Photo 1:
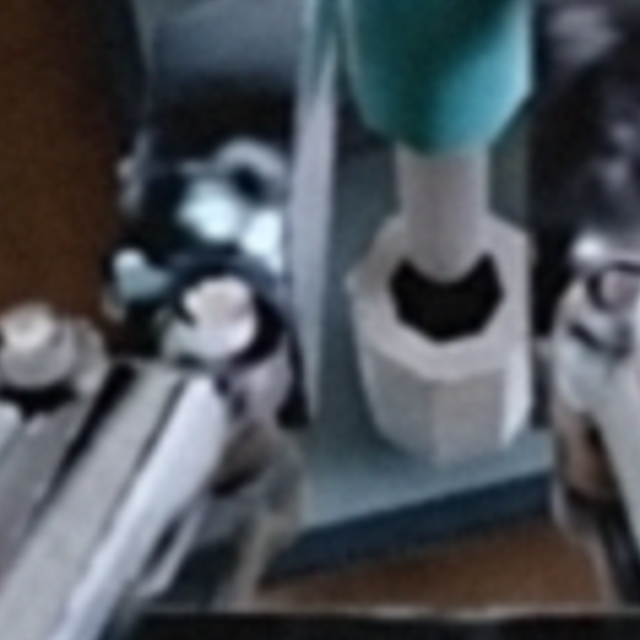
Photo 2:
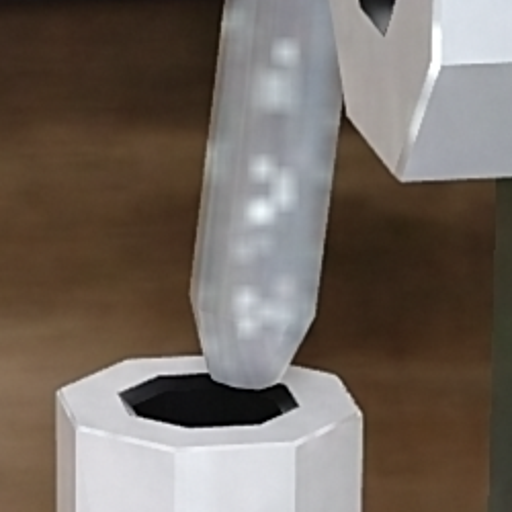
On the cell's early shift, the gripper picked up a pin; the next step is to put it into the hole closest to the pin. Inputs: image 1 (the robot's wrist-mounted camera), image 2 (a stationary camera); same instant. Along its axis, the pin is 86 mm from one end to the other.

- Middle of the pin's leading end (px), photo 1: (445, 264)
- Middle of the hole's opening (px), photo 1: (446, 290)
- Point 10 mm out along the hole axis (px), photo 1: (445, 259)
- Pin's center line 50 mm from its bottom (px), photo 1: (436, 30)
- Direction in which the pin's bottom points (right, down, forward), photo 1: [0.03, 0.58, 0.81]
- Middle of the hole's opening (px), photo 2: (208, 399)
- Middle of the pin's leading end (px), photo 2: (242, 379)
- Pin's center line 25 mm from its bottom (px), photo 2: (281, 63)
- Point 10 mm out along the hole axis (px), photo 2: (209, 274)
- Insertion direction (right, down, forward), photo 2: [0.01, 0.95, 0.31]
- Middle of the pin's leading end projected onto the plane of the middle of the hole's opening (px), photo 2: (242, 400)
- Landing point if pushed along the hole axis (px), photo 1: (445, 269)
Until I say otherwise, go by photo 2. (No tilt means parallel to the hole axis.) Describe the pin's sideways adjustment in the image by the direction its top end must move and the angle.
Left, 6.1°
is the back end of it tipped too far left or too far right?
right
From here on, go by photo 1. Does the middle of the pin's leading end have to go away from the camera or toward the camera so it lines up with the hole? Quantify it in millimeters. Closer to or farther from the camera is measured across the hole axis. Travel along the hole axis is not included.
Toward, 3 mm
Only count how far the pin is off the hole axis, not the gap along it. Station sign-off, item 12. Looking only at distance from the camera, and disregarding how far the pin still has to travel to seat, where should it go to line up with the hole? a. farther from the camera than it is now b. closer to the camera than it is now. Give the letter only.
b
